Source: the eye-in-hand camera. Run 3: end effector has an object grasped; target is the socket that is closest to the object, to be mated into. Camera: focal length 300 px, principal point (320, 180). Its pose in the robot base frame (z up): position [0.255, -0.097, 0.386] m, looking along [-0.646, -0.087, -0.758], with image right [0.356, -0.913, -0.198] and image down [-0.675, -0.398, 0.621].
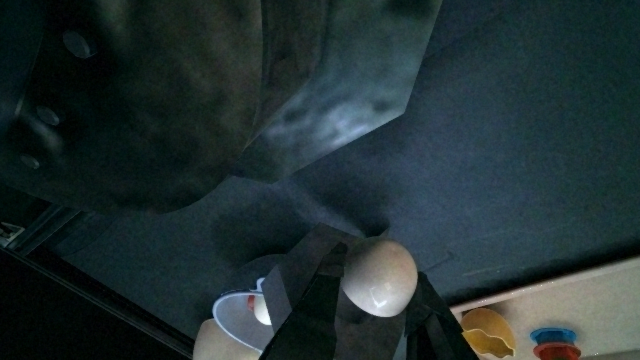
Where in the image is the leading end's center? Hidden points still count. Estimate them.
(373, 282)
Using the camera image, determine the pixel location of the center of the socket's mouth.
(349, 288)
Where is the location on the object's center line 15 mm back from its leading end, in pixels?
(384, 265)
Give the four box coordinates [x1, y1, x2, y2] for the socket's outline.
[319, 256, 377, 324]
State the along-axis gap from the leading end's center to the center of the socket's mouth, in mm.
19
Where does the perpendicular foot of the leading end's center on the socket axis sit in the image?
(368, 273)
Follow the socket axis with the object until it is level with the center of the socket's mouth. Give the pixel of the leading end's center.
(353, 295)
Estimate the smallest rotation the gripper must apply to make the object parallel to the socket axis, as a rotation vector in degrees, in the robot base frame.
[-1, -5, -12]
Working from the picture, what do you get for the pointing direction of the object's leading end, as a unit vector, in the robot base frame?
[-0.99, -0.10, 0.08]
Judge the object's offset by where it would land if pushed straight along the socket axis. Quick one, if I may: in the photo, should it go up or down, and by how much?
Up, 5 mm
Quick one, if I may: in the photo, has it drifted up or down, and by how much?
Down, 5 mm
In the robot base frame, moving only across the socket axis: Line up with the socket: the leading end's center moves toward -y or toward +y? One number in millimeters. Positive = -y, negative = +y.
-3
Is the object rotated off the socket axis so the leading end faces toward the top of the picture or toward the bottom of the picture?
down
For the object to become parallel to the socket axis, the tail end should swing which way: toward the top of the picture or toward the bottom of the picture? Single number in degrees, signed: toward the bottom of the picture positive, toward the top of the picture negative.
13
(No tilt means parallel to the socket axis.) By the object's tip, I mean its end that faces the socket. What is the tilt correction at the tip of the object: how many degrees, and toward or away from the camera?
4° toward the camera
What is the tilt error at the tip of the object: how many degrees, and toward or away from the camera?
4° away from the camera
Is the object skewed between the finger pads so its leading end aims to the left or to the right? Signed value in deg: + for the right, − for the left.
4
